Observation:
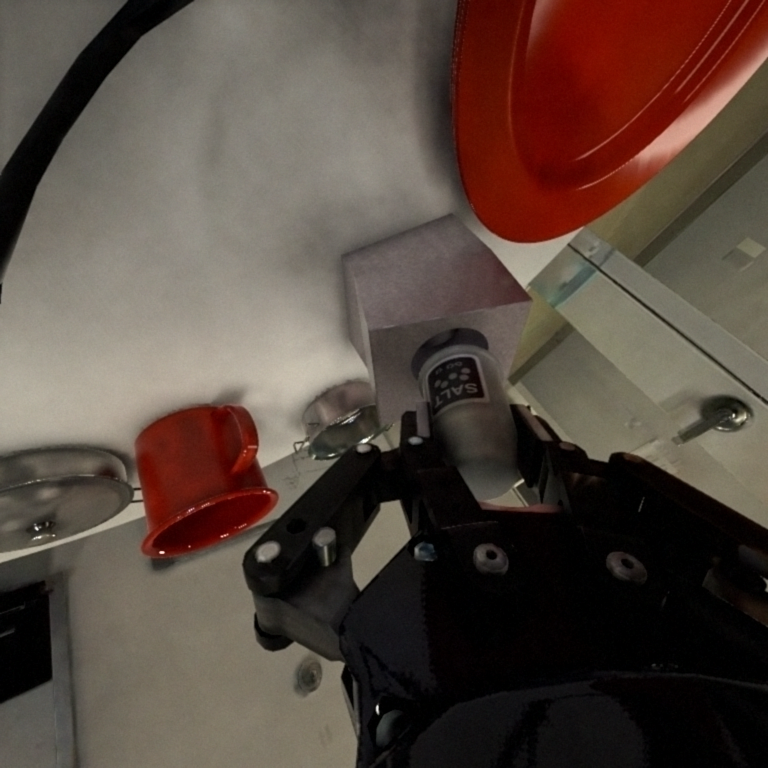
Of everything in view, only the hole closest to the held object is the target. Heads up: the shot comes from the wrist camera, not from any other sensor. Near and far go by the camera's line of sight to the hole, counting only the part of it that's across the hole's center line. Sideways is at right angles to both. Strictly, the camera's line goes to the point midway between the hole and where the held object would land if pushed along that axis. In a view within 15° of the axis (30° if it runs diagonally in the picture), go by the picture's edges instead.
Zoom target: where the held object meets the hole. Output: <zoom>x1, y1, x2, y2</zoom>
<zoom>370, 300, 650, 580</zoom>
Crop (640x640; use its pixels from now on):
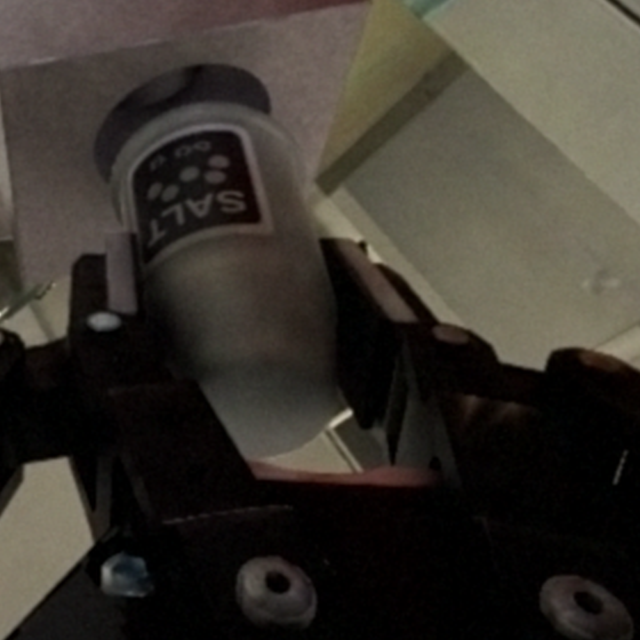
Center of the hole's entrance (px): (182, 136)
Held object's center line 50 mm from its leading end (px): (237, 329)
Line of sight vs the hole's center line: 49.5°
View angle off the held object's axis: 35.5°
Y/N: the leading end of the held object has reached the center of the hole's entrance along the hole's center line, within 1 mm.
No
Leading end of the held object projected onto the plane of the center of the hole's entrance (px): (182, 134)
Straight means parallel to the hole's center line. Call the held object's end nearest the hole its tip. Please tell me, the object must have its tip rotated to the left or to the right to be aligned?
To the left.
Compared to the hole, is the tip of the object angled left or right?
Right.
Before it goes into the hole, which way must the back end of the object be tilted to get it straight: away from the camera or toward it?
The back end must be tilted 18.4° away from the camera.
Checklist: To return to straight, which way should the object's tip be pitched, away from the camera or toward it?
The tip should be pitched 18.4° toward the camera.
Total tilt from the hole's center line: 19.7°
